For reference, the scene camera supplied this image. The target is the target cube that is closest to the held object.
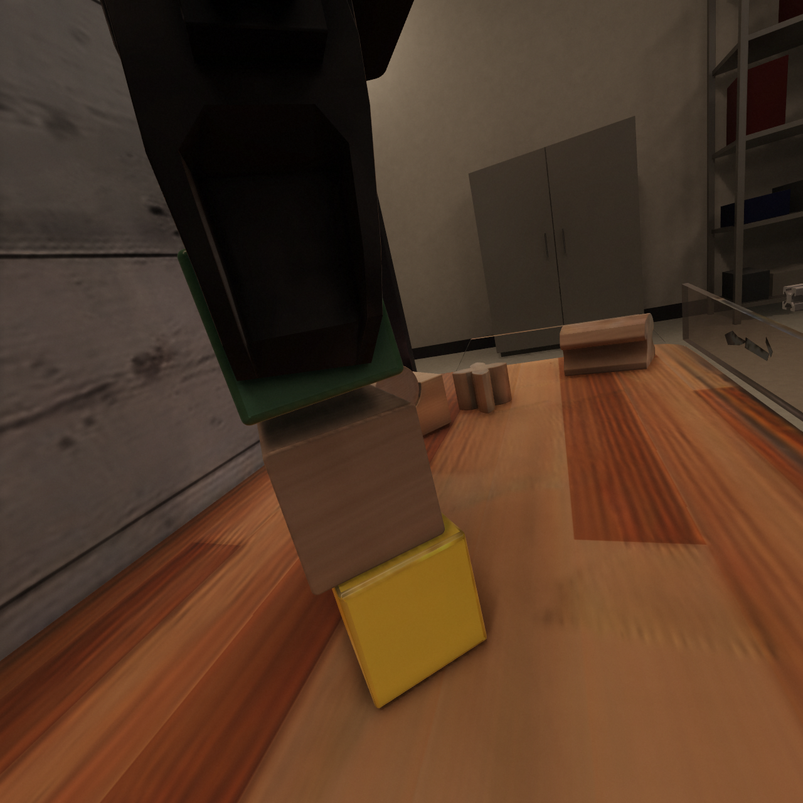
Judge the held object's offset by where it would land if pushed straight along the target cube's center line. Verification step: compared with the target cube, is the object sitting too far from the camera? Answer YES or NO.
NO

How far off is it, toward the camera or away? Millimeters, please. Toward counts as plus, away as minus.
+2 mm

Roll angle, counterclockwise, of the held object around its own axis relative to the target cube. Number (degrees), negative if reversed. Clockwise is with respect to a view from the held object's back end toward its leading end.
-2

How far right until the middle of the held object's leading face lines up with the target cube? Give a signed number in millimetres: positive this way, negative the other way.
0

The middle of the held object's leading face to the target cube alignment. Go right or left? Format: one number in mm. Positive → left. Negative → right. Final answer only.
0

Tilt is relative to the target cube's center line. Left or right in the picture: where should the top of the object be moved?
Right

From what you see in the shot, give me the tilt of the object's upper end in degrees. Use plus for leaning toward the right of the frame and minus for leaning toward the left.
-2°

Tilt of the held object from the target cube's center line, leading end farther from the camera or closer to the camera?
Closer

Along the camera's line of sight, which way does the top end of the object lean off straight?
Away from the camera

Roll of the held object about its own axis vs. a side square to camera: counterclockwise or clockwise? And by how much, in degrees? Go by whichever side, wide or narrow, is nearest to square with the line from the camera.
5° counterclockwise

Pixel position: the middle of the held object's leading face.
(320, 394)

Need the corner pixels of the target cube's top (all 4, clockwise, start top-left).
(254, 417), (367, 381), (416, 401), (260, 456)

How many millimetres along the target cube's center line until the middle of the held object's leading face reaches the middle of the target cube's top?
4 mm

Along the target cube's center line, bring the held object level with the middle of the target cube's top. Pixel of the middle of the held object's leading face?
(326, 412)

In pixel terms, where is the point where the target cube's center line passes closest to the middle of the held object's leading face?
(320, 392)

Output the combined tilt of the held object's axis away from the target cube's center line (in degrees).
7
